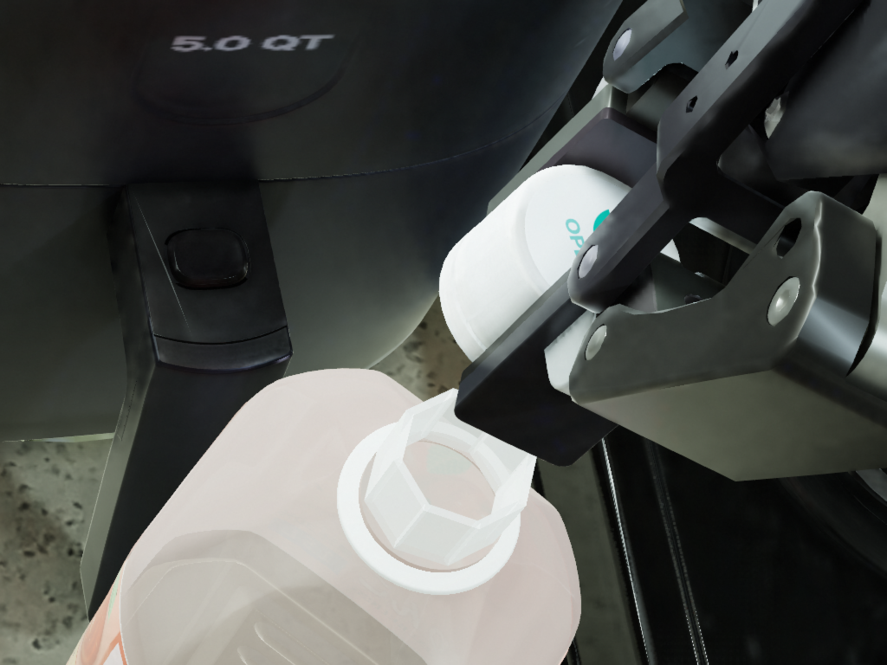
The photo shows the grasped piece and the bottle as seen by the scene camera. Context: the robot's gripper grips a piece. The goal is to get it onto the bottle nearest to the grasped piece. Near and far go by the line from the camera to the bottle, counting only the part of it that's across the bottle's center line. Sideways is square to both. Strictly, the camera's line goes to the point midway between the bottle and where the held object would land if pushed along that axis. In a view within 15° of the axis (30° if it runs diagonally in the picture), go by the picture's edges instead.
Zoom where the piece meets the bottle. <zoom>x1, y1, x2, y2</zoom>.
<zoom>300, 130, 750, 580</zoom>
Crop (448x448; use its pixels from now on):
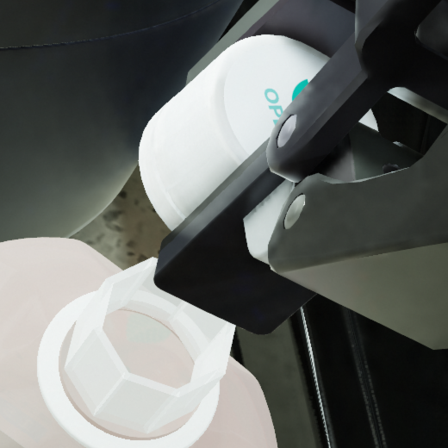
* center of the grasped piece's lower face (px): [225, 183]
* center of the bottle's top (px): [165, 325]
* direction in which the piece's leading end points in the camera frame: [-0.48, 0.49, 0.73]

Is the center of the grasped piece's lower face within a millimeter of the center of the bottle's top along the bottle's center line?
no
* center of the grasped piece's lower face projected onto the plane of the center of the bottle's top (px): [156, 272]

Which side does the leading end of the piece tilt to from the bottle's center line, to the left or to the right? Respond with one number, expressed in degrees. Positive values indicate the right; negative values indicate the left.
-5

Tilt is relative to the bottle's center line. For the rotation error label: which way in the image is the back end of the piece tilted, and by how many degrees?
Right, 5°

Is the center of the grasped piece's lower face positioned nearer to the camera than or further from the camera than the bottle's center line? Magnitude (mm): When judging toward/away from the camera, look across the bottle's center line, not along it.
7.1 mm further

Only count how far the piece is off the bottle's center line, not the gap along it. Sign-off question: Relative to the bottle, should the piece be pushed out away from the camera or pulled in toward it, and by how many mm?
In toward the camera, 7.1 mm

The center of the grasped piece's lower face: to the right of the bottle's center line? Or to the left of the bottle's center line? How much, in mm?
6.7 mm left

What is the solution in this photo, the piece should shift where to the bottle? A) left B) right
B

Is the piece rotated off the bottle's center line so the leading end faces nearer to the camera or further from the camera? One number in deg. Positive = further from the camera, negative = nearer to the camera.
-11

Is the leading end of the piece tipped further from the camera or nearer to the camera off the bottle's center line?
nearer
